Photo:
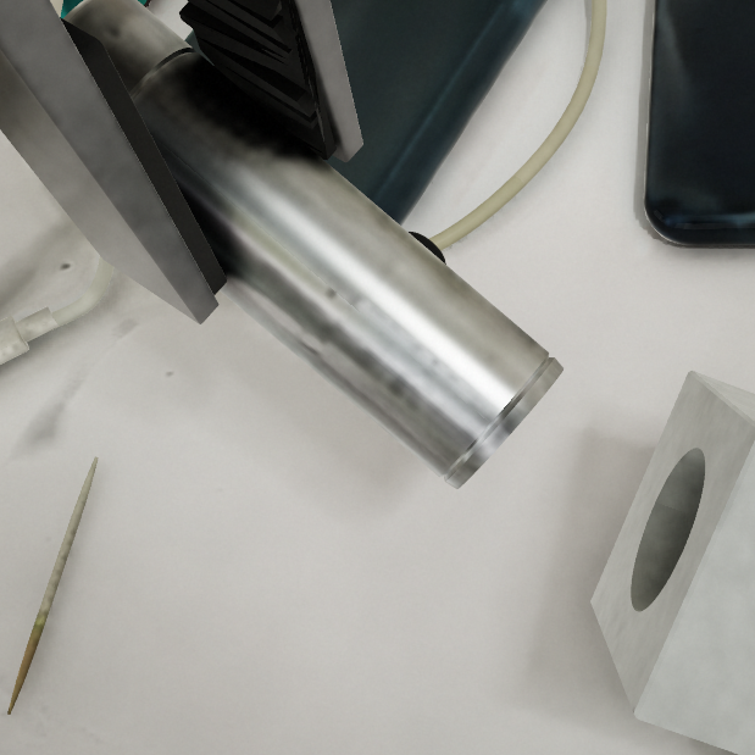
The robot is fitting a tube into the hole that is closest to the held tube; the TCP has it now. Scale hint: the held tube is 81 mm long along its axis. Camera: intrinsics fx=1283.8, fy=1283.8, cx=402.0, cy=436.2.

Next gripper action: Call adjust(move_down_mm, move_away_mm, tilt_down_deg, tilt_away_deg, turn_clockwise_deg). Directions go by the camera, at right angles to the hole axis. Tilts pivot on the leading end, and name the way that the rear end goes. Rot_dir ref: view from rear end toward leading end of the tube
adjust(5.7, -0.6, 21, -5, 0)
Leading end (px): [510, 429]
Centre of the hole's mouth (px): [666, 529]
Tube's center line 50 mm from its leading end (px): [243, 196]
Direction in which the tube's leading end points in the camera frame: [0.75, 0.66, -0.01]
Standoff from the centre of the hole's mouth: 26 mm
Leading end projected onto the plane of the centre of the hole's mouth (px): [679, 491]
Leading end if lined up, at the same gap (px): [496, 467]
